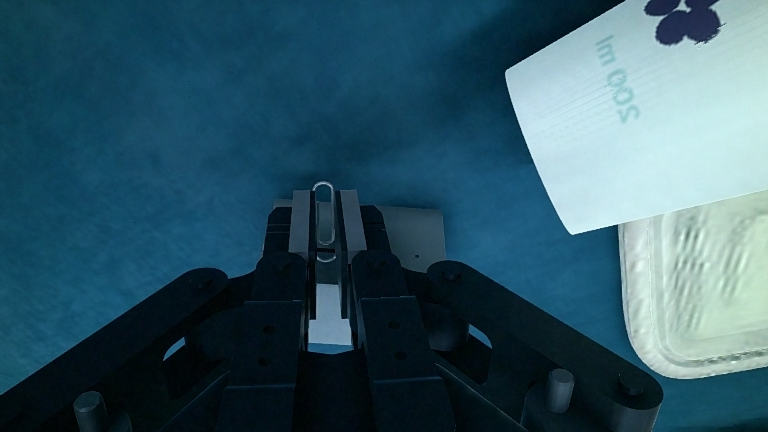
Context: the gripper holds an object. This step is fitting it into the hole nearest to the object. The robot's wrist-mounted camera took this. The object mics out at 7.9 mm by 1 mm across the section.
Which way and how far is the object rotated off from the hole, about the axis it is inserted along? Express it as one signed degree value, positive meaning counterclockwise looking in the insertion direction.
+8°

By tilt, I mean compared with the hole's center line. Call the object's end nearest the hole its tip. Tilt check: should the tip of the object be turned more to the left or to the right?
left

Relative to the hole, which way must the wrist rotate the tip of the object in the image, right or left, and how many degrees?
Left, 2 degrees

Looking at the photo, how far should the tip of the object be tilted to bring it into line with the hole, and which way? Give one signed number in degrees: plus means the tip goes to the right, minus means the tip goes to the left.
-2°

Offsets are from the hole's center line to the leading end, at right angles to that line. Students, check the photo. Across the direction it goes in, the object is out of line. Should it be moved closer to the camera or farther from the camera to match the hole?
Farther

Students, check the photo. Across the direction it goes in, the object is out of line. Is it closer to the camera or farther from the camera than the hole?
Closer

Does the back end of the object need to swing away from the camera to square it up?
No

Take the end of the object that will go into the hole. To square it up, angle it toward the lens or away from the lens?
Away from the lens

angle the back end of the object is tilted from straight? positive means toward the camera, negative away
-12°
